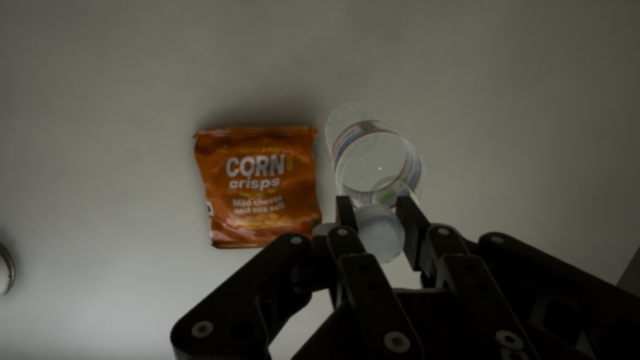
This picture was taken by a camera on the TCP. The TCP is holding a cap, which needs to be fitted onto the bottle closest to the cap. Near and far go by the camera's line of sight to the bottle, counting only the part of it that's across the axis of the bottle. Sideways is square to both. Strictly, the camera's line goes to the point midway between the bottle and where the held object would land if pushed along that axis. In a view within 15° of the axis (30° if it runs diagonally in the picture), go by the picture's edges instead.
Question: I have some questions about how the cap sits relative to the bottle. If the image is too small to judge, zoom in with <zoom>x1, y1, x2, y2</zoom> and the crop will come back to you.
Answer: <zoom>300, 130, 480, 310</zoom>
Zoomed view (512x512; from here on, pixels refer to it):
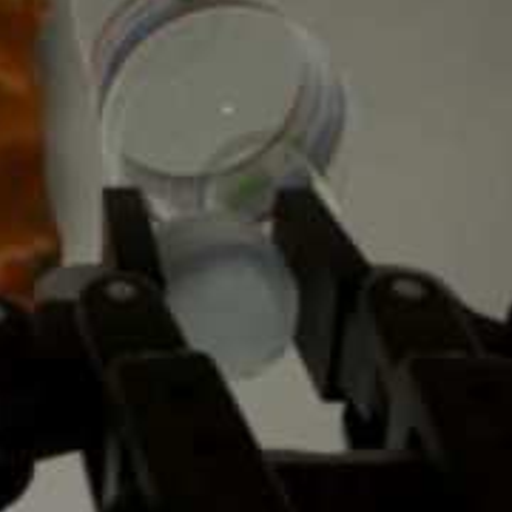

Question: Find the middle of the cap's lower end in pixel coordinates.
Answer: (205, 280)

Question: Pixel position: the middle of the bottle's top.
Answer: (263, 195)

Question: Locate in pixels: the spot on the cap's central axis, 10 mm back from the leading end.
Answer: (216, 305)

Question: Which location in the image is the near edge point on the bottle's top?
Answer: (237, 139)

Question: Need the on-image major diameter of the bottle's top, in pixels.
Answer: 137 px

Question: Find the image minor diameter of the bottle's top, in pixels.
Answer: 117 px

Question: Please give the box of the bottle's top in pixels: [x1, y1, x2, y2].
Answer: [196, 133, 329, 254]

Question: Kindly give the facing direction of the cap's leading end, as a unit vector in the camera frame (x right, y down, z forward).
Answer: [-0.05, -0.29, 0.95]

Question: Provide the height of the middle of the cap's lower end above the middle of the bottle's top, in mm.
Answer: 34.7 mm

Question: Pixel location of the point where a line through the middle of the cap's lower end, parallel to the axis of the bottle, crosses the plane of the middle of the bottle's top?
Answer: (173, 197)

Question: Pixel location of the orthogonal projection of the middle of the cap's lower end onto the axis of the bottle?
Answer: (311, 276)

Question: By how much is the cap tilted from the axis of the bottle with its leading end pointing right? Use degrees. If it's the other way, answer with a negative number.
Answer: -2.3

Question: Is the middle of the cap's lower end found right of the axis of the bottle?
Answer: No

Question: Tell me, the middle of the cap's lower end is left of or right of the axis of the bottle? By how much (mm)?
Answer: Left, 17.8 mm
